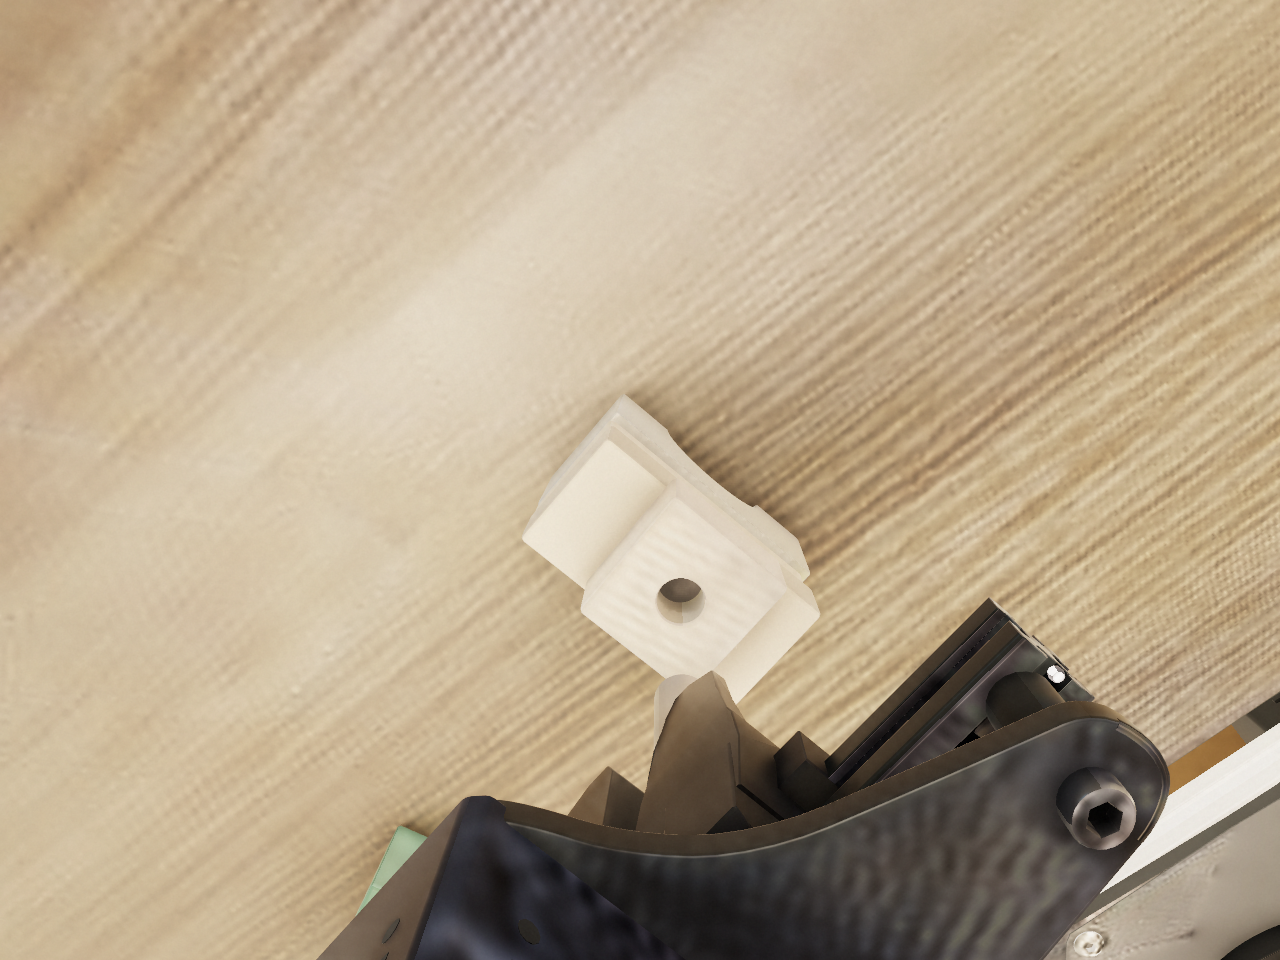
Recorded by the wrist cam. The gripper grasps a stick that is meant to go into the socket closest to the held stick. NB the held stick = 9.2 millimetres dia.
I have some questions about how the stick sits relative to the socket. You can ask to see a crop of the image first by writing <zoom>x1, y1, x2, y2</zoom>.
<zoom>590, 580, 800, 790</zoom>
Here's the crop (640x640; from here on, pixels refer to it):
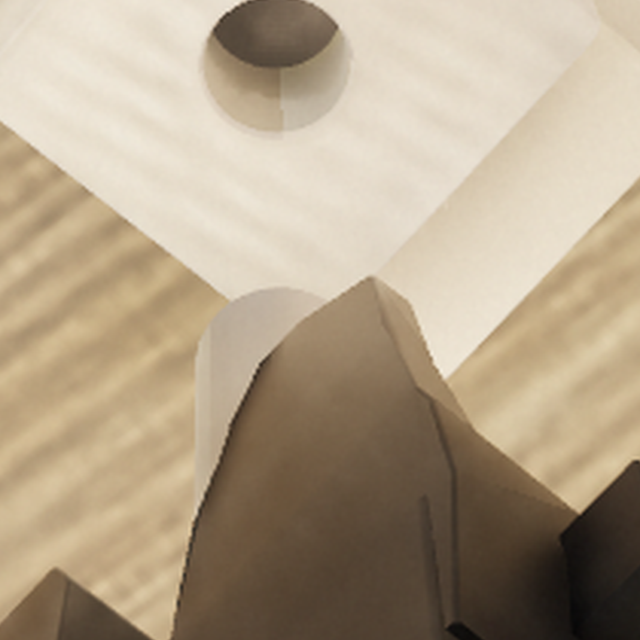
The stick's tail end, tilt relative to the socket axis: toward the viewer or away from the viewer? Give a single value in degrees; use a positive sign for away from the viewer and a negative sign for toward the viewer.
0
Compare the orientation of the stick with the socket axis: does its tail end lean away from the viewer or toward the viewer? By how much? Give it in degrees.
0°
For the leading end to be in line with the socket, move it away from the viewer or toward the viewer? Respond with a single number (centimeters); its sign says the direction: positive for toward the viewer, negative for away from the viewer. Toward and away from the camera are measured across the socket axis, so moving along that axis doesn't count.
+0.46
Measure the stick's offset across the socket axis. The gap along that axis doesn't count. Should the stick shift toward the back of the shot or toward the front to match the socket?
Toward the front
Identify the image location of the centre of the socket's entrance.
x=276, y=68
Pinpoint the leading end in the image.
x=279, y=362
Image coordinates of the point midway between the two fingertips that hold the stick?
x=307, y=603
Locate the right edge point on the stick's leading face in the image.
x=363, y=360
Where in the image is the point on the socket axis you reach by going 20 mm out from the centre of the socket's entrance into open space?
x=279, y=189
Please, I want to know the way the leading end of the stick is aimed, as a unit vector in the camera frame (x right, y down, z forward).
[0.02, -0.24, 0.97]
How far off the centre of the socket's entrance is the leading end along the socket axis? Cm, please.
3.31 cm
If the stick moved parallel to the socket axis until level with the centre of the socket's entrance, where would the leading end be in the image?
x=275, y=136
